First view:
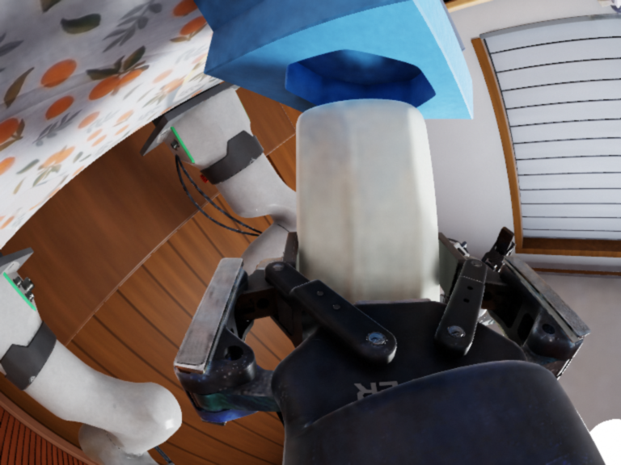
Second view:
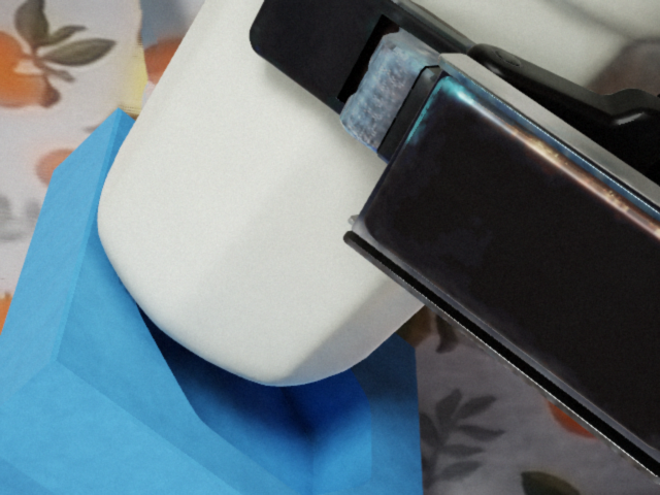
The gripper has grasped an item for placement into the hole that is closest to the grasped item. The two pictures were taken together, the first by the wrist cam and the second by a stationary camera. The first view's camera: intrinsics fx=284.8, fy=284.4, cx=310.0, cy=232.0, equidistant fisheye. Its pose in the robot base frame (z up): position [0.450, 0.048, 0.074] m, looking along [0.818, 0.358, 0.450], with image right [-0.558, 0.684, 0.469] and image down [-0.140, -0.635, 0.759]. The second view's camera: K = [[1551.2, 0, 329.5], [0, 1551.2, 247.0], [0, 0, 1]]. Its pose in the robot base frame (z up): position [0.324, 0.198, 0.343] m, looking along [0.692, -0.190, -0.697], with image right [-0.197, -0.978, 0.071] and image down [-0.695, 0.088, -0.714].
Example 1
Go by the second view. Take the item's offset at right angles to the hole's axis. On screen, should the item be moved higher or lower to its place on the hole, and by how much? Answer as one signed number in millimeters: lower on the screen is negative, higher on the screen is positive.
-19.0 mm
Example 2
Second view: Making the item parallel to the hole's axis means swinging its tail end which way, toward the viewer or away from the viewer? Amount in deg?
Away, 8 degrees
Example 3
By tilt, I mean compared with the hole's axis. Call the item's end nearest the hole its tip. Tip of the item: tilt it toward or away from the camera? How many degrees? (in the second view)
Toward, 8°
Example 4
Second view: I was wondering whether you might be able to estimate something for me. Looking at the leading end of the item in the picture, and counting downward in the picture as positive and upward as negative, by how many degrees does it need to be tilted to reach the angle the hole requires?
-8°
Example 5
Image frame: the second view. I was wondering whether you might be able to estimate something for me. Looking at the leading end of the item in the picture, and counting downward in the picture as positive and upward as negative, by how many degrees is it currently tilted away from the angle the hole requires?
+8°
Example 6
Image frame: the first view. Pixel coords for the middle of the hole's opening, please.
[358, 88]
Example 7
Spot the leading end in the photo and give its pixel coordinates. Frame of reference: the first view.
[358, 113]
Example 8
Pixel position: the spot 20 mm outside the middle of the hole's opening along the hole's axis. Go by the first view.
[355, 127]
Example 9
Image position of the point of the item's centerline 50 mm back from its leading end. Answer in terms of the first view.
[364, 205]
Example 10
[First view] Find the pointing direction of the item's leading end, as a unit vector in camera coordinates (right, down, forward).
[-0.08, -0.98, -0.20]
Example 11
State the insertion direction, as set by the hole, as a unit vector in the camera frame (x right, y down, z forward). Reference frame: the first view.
[0.10, -0.99, -0.10]
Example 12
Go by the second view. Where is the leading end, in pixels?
[225, 272]
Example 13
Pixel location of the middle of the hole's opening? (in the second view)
[260, 356]
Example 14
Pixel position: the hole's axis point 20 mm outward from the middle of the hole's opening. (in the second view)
[324, 303]
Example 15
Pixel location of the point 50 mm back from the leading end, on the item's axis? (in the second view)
[353, 114]
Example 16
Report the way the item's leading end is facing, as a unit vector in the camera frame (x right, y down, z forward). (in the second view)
[-0.55, 0.65, 0.52]
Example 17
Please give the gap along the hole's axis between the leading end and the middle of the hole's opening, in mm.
6.0 mm
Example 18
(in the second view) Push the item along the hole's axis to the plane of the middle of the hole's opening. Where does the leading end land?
[207, 288]
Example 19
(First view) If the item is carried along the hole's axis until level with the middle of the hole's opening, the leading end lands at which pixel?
[358, 102]
